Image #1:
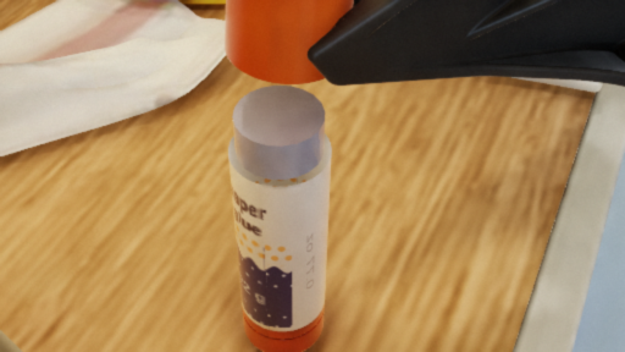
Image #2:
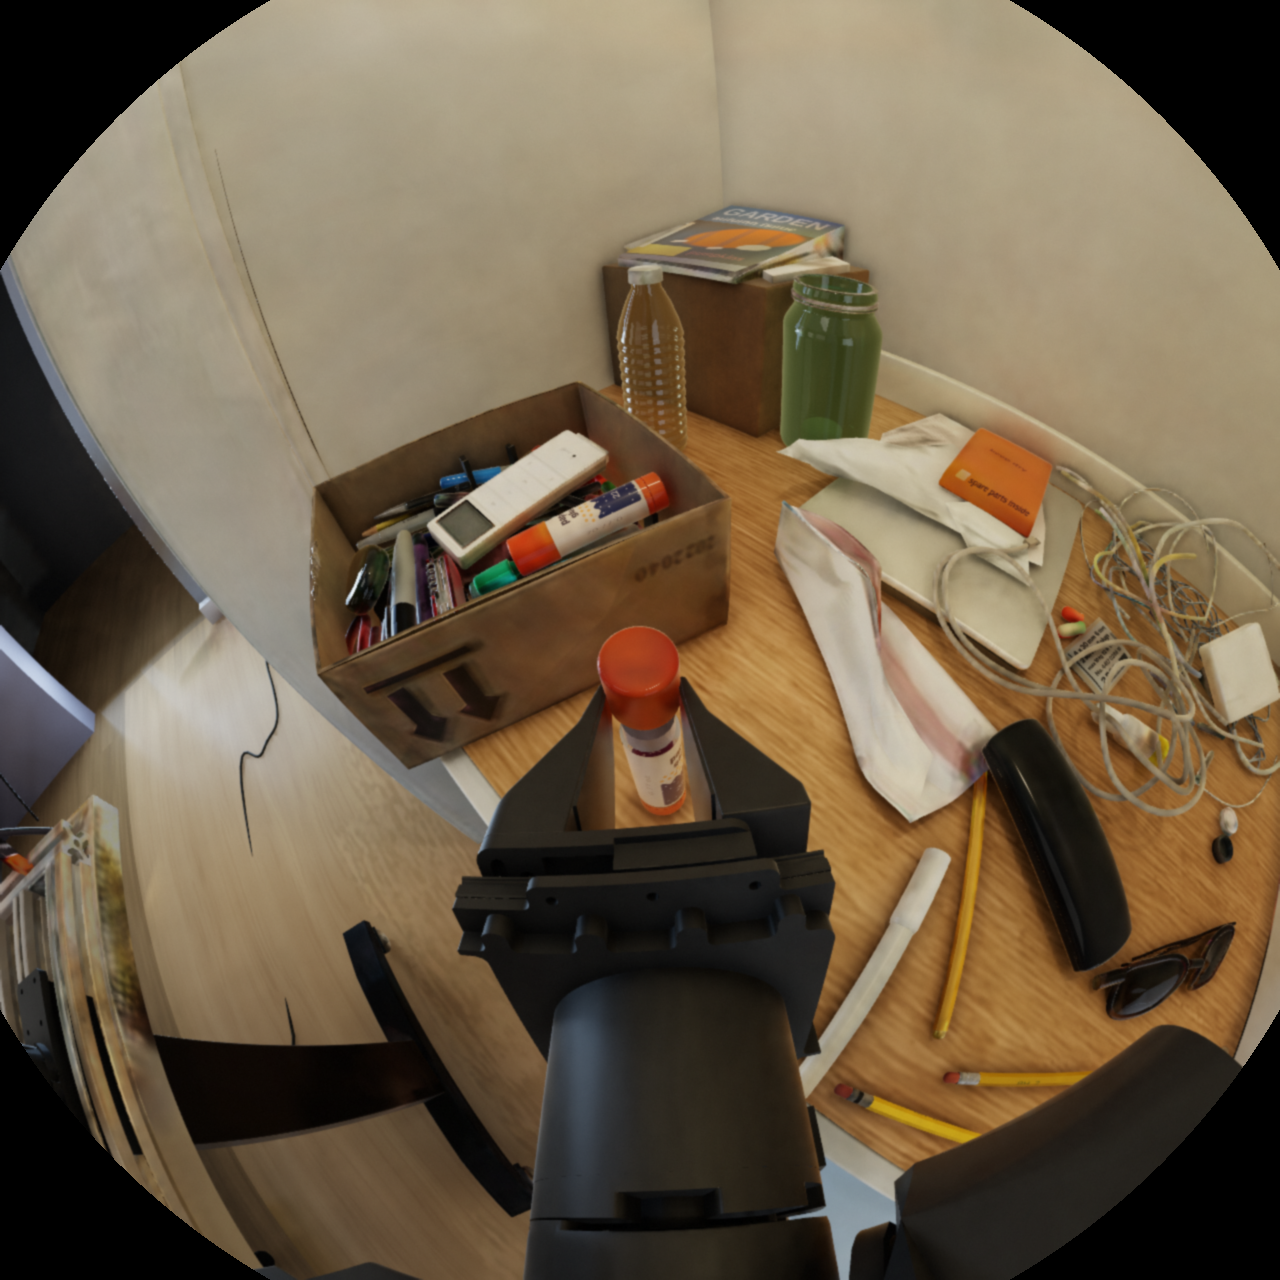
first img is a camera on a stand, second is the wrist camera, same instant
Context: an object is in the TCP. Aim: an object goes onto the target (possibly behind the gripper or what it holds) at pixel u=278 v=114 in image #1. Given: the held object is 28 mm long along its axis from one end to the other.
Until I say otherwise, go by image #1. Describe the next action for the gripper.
Swing the object's upper end 5° left and 3° toward the camera, pivoting on its leading end. Shift the object 2 mm left and 1 mm toward the camera. Then guide it straight on.
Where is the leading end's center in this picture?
(285, 49)
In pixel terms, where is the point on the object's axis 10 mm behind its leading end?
(288, 9)
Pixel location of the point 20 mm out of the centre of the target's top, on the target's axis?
(276, 44)
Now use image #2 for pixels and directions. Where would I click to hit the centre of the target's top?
(647, 715)
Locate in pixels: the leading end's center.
(644, 696)
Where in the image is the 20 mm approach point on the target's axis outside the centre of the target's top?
(643, 688)
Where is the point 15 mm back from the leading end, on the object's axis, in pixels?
(641, 677)
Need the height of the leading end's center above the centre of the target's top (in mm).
18 mm
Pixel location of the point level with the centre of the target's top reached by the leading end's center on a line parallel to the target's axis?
(647, 720)
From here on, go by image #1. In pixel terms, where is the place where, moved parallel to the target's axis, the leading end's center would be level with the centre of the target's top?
(286, 111)
